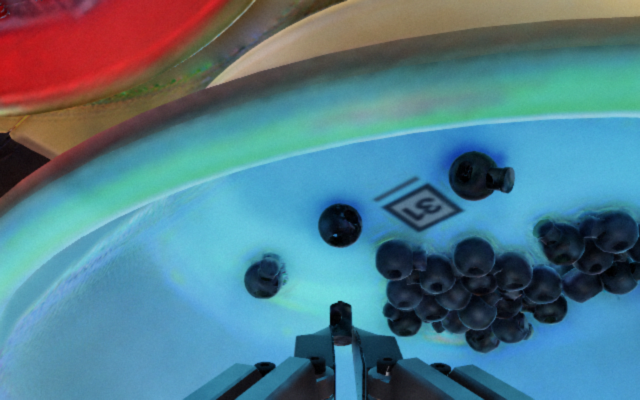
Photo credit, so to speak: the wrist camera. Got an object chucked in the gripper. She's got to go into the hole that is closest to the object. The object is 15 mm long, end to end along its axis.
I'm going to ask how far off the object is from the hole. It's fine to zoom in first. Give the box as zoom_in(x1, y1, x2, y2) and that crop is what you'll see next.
zoom_in(270, 190, 440, 360)
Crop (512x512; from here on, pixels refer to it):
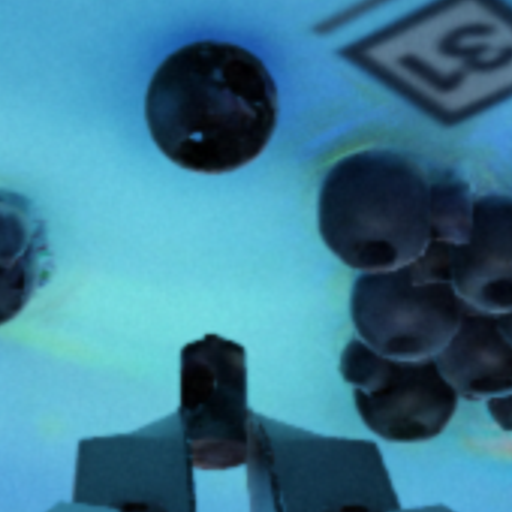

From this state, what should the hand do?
It's lined up and straight, so push it straight in.

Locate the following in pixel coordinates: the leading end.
(212, 338)

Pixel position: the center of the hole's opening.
(212, 150)

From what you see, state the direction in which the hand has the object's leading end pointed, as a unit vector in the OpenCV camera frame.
[0.00, -0.80, 0.59]

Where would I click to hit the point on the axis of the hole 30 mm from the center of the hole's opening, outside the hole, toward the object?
(214, 355)

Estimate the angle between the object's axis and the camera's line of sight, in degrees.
63°

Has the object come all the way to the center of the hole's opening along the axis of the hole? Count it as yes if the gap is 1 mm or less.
no

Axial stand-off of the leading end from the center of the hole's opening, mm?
27.6 mm
